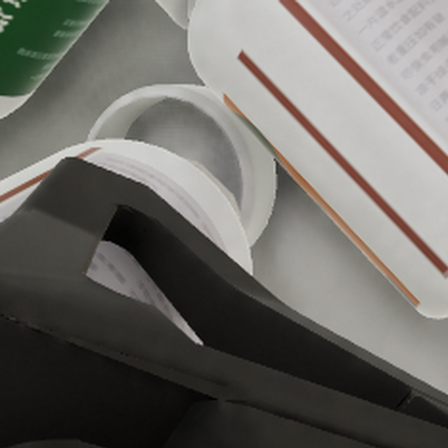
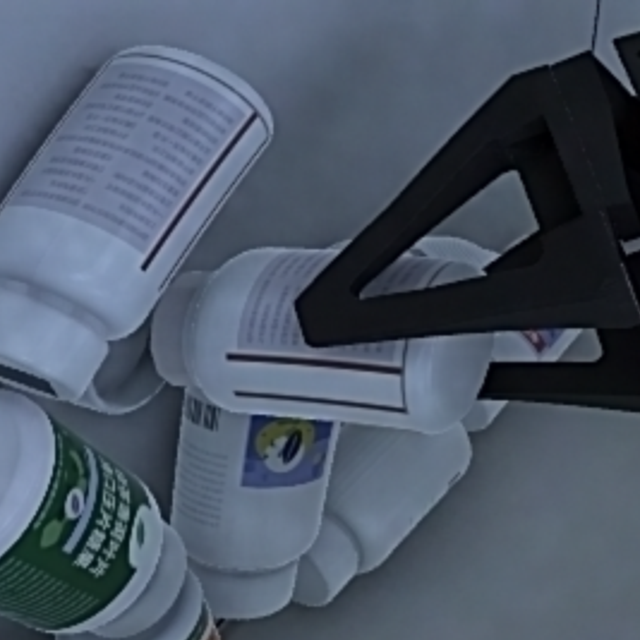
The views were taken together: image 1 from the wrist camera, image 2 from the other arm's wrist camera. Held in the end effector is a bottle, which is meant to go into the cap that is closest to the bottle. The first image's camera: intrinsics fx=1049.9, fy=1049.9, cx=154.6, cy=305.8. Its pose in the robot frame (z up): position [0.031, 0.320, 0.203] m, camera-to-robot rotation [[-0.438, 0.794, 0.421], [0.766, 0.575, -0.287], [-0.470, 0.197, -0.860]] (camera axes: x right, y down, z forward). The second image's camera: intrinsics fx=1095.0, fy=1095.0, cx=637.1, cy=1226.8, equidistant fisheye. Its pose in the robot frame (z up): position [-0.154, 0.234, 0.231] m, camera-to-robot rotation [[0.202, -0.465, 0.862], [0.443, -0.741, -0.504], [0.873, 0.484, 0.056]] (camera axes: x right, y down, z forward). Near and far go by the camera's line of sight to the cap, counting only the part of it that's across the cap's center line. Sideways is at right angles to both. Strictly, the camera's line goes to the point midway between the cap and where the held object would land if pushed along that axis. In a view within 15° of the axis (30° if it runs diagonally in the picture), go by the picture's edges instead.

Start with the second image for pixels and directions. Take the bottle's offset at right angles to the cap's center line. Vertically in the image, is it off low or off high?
High

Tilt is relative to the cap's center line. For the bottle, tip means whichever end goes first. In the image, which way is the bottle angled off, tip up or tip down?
Tip down
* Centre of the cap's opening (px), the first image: (160, 185)
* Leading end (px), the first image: (162, 238)
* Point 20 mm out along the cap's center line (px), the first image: (109, 196)
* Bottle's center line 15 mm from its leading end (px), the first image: (135, 261)
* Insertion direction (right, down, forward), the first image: [0.47, -0.20, 0.86]
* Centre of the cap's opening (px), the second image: (138, 348)
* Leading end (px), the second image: (187, 328)
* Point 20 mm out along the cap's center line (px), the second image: (193, 362)
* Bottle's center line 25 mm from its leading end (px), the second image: (266, 330)
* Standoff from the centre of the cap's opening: 9.3 mm
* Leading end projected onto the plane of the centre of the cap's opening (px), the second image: (162, 322)
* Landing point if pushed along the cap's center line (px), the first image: (183, 231)

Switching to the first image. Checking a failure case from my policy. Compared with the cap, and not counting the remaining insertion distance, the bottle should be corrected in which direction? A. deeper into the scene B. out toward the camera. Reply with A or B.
A

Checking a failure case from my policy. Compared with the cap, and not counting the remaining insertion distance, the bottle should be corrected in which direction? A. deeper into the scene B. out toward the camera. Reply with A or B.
A
